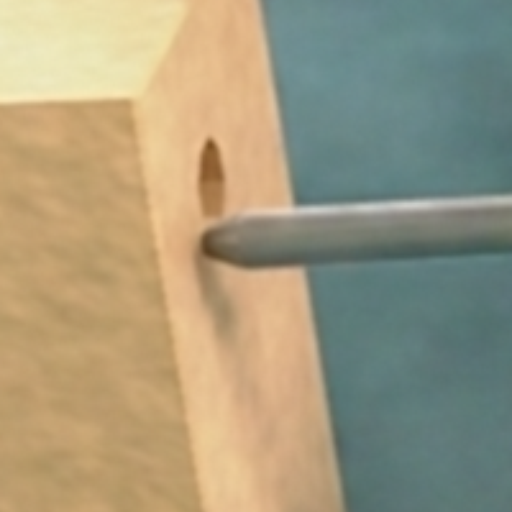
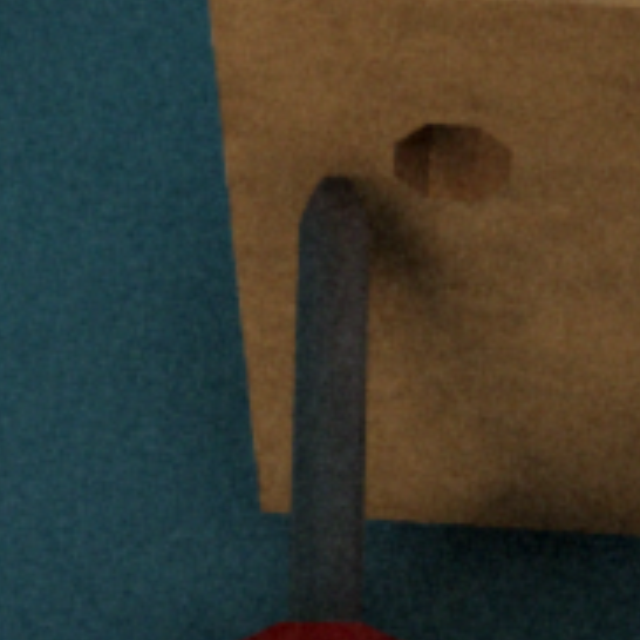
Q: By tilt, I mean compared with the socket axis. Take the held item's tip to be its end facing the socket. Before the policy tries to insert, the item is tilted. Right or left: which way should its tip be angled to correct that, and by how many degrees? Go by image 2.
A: Right, 3.3 degrees
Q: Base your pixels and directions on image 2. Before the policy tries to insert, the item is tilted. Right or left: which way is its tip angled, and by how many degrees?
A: Left, 3.3 degrees
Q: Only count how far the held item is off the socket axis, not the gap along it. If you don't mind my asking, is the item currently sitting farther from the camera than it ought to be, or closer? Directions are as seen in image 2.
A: farther
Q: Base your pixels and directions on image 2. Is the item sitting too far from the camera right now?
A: Yes
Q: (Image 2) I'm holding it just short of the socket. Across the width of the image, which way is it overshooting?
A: To the left.
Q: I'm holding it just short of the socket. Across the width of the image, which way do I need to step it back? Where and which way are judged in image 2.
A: To the right.
